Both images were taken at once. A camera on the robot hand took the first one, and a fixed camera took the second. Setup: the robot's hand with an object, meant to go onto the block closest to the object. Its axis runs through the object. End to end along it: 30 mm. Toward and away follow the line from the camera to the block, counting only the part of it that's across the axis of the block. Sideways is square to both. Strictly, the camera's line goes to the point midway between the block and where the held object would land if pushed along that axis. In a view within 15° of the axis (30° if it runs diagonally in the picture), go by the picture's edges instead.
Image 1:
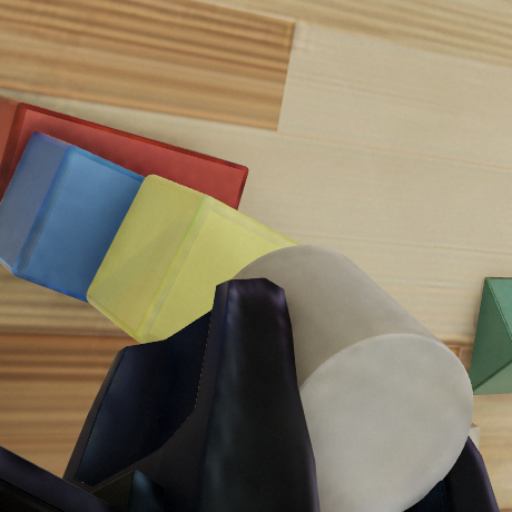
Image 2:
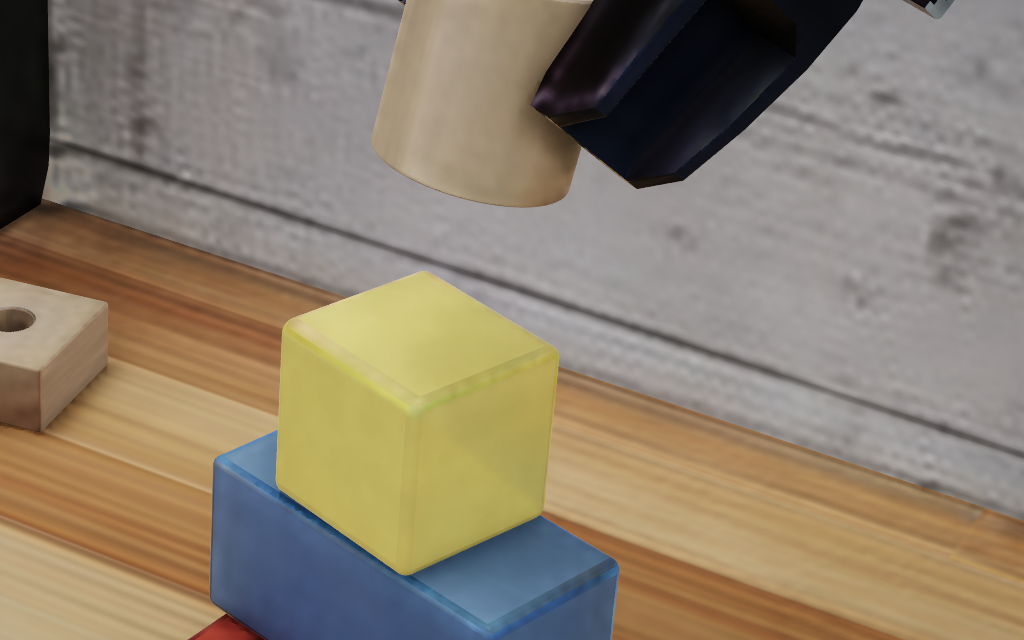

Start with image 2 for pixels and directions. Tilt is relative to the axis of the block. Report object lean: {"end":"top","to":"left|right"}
{"end":"top","to":"right"}
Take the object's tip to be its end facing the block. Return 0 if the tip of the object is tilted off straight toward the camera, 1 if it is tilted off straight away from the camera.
0
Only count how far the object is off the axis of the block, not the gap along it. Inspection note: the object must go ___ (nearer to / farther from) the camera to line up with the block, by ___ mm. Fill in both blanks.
Farther from, 6 mm
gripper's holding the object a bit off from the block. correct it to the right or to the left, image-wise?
to the left
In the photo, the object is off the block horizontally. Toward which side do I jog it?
The left side
